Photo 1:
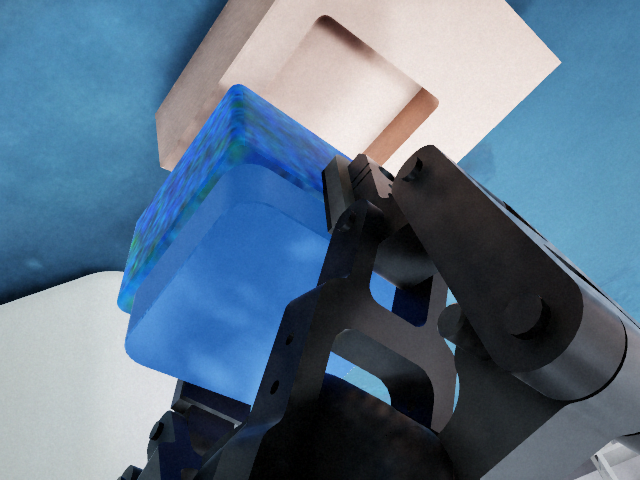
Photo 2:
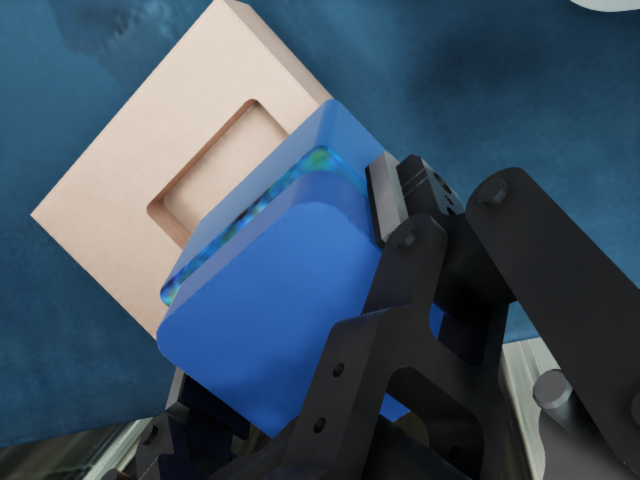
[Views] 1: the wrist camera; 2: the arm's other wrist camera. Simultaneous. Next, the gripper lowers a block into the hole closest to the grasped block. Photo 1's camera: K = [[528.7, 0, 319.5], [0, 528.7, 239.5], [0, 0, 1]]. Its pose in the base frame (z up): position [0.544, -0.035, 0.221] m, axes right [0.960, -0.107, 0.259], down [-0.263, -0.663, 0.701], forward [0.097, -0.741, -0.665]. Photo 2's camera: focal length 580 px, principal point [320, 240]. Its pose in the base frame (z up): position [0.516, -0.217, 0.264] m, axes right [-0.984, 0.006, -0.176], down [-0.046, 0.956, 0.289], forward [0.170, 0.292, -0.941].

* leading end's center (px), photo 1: [261, 204]
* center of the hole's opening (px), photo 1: [332, 127]
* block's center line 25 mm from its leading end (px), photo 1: [265, 246]
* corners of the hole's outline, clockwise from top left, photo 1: [322, 10], [442, 102], [338, 211], [215, 154]
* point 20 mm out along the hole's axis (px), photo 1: [347, 158]
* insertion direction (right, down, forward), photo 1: [-0.26, -0.70, 0.66]
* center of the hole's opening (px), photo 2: [254, 217]
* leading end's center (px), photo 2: [330, 231]
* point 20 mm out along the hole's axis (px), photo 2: [238, 231]
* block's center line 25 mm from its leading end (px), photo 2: [324, 271]
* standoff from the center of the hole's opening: 28 mm
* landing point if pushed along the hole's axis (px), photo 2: [342, 210]
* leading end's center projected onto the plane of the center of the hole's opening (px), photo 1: [248, 156]
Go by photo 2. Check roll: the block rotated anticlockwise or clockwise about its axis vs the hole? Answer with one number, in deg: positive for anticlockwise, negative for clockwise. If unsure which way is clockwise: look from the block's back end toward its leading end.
-1
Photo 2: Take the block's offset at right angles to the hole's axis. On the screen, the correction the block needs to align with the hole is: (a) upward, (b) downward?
(b) downward
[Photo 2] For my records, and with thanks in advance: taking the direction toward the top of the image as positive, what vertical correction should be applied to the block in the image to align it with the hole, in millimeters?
-4 mm
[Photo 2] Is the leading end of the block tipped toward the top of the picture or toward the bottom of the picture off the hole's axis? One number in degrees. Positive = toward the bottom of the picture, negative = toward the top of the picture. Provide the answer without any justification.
-11
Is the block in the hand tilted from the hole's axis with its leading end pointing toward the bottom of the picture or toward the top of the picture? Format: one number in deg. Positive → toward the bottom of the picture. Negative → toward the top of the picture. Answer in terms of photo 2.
-11
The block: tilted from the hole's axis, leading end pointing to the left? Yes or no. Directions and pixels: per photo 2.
yes
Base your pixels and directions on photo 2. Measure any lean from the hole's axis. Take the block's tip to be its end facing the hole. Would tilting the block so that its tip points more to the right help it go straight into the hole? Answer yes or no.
yes
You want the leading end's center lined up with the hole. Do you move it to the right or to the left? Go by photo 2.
left
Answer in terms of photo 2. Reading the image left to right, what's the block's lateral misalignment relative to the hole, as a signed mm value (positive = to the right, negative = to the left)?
+34 mm
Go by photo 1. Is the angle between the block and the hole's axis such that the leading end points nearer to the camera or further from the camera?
further
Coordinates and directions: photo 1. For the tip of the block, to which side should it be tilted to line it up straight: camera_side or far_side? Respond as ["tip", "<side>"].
["tip", "camera_side"]
